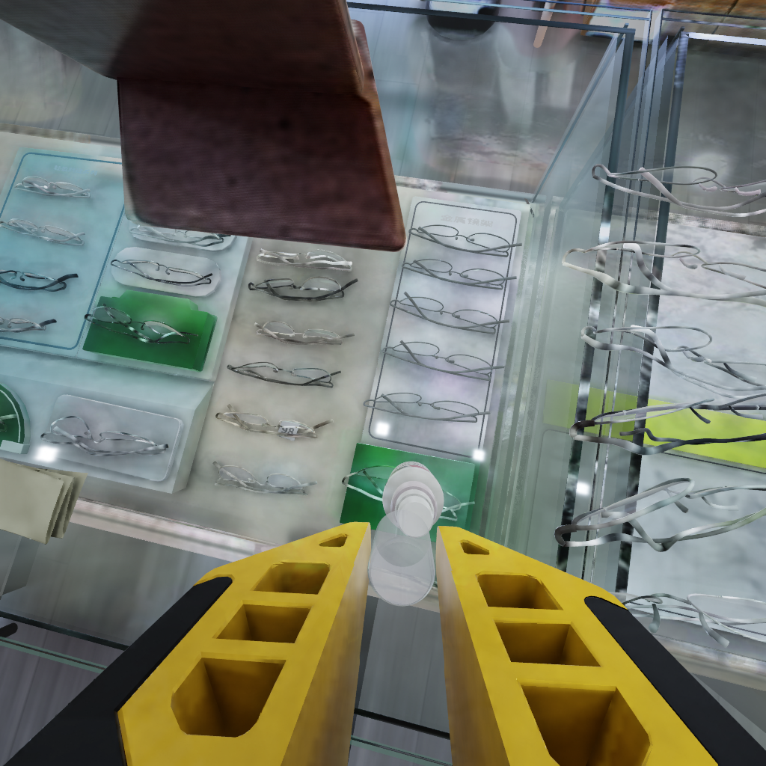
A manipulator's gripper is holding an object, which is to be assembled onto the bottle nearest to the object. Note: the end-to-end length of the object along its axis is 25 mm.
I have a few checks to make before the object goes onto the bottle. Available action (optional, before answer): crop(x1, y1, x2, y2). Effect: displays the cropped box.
crop(350, 460, 480, 590)
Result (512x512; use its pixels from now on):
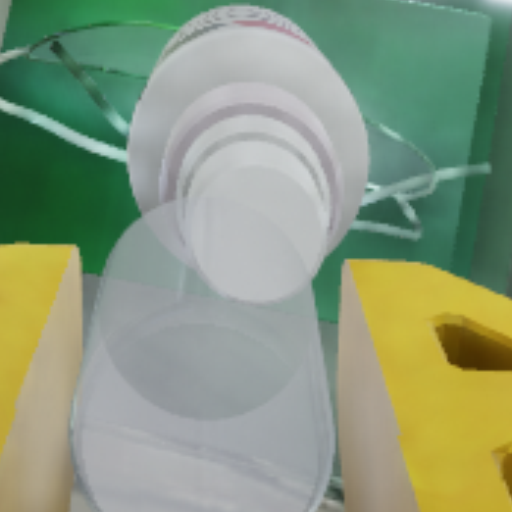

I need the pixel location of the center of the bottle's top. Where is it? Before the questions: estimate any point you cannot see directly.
(256,233)

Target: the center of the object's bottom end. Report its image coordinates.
(205,307)

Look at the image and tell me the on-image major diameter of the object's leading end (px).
225 px

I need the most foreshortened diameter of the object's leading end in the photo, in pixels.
215 px

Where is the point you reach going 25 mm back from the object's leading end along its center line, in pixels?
(200,445)

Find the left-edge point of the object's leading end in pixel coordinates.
(97,305)

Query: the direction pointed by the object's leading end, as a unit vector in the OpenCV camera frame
[0.06, 0.09, 0.99]

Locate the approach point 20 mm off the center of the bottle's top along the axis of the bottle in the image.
(262,287)

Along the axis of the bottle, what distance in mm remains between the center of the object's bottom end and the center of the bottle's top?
Can't tell exactly from nearly end-on: probably 15 to 30 mm. A look from the side would help.

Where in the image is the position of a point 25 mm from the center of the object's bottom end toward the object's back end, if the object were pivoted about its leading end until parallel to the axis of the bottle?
(200,415)

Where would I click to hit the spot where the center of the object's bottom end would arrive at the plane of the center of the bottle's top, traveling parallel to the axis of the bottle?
(208,254)

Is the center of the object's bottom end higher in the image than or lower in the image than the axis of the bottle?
lower

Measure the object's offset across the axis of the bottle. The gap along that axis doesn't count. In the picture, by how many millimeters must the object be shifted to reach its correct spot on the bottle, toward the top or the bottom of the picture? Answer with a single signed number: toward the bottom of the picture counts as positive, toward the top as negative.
-2 mm

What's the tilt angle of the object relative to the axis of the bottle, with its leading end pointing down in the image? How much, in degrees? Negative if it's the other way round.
-3.8

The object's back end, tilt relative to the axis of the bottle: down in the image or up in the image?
down

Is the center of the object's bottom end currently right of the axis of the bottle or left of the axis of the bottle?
left

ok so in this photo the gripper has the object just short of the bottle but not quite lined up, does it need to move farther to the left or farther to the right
farther to the right
